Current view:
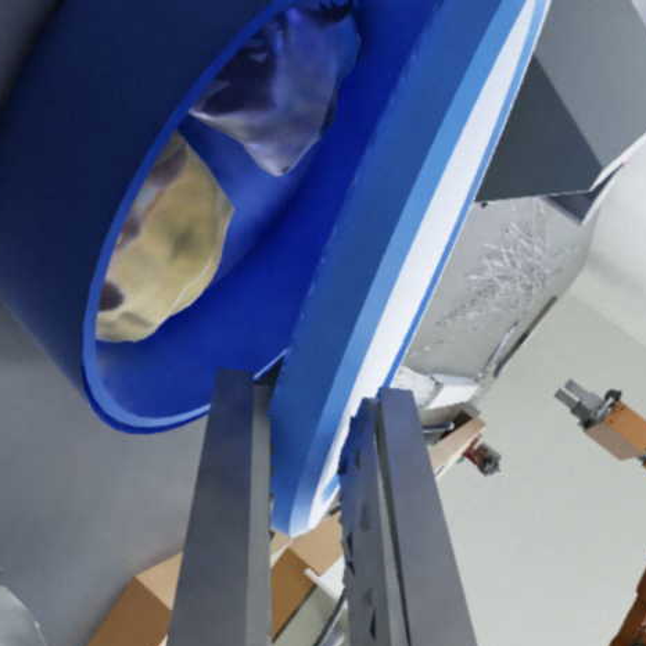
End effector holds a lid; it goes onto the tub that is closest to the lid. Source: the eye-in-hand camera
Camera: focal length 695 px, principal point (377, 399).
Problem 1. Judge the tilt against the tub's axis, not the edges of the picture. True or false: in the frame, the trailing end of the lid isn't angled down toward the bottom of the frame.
True

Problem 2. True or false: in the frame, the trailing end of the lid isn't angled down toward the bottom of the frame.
True

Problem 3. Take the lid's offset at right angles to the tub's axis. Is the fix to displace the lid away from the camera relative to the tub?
Yes

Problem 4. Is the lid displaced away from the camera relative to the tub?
No

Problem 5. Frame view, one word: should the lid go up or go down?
down

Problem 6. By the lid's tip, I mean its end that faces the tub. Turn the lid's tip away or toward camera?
away

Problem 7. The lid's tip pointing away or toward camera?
toward
